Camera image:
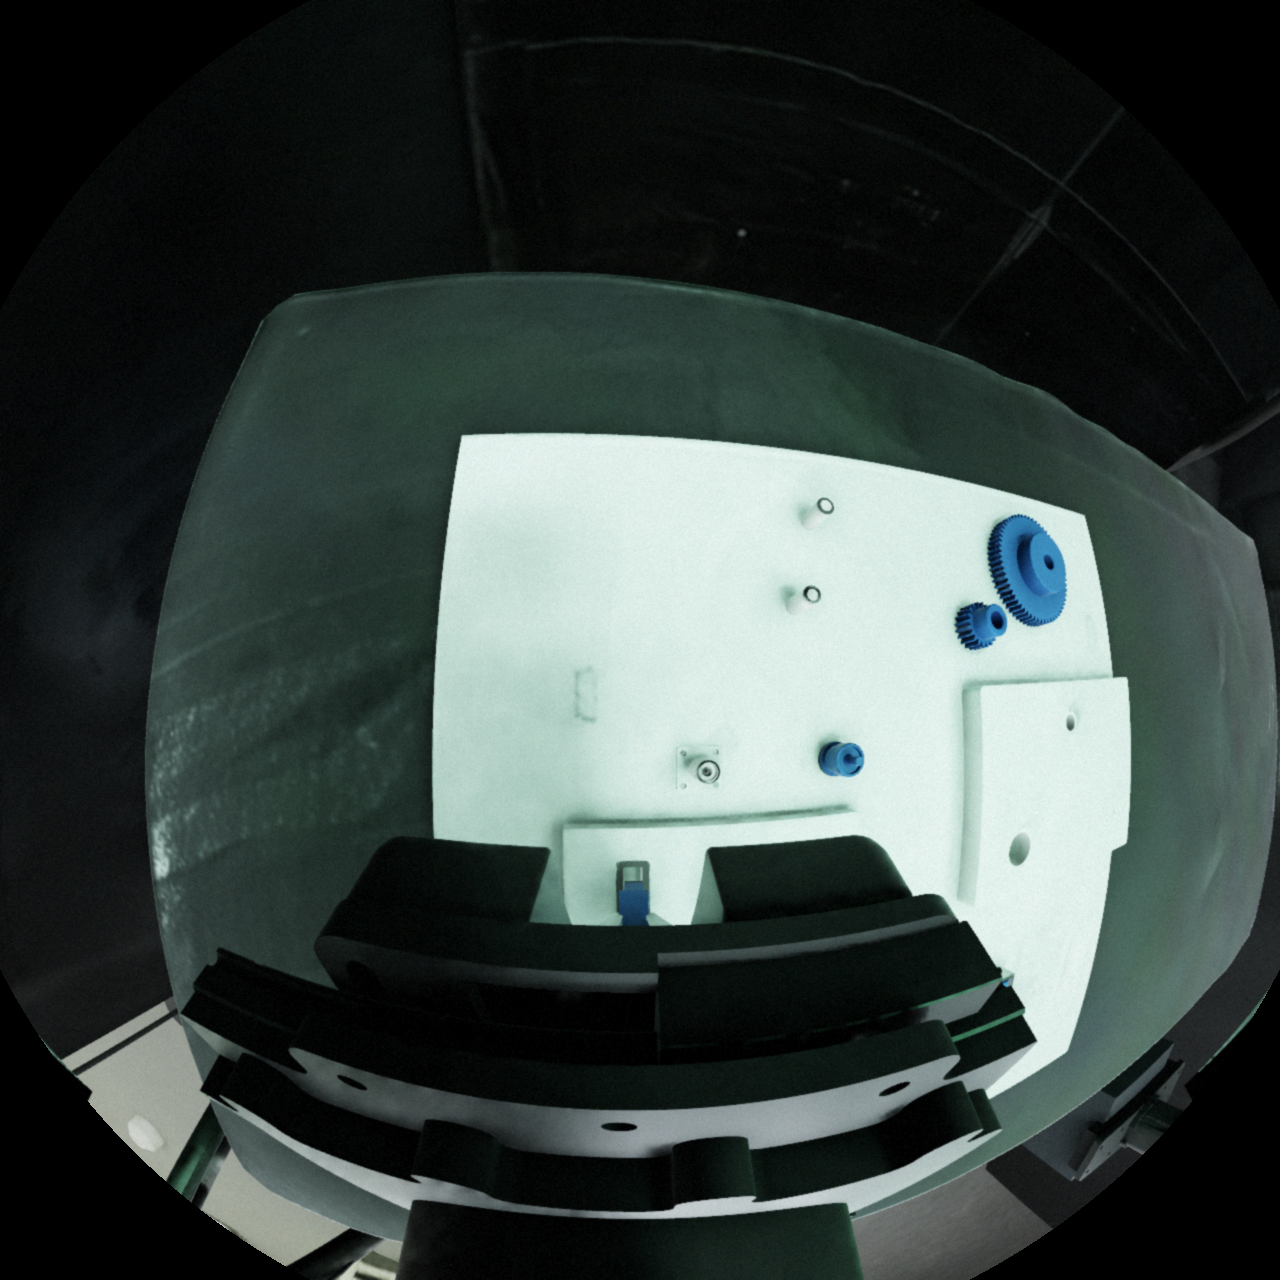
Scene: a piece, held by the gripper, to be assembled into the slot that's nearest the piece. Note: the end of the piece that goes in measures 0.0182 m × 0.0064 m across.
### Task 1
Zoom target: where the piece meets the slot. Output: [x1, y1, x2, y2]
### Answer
[570, 840, 670, 940]
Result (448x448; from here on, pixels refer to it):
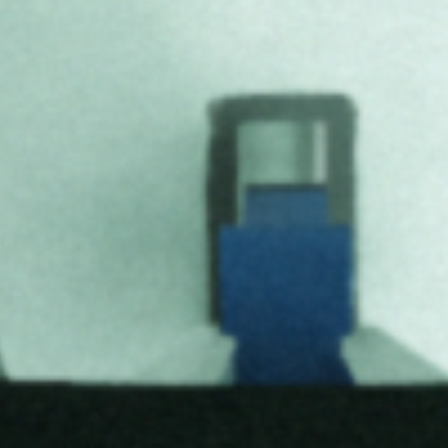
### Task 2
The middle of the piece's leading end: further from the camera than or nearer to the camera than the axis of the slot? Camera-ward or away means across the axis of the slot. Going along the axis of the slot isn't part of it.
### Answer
Further
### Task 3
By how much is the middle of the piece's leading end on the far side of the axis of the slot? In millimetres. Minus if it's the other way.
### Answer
1.7
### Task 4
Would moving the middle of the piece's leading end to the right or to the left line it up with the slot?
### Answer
Right
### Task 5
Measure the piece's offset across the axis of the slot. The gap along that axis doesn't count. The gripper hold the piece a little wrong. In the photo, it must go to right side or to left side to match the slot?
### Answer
Right side
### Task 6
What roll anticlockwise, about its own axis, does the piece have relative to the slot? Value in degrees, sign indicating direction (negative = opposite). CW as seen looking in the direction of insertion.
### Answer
1
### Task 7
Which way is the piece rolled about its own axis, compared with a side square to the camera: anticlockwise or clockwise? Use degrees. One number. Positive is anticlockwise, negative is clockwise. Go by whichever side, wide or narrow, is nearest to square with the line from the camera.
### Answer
1
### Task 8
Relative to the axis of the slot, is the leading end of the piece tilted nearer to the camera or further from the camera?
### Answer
Nearer
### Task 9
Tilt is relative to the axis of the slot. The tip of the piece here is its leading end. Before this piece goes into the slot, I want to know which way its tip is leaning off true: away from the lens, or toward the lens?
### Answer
Toward the lens
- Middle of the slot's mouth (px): (282,231)
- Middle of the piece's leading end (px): (288,285)
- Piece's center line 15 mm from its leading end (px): (288,379)
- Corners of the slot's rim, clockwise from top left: (235,122), (327,120), (327,336), (237,339)
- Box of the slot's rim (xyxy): [235, 120, 327, 339]
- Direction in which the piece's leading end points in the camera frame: [-0.01, 0.04, 1.00]
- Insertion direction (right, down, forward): [-0.10, 0.18, 0.98]
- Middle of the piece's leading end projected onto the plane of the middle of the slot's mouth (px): (279,251)
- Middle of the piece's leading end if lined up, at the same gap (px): (291,264)
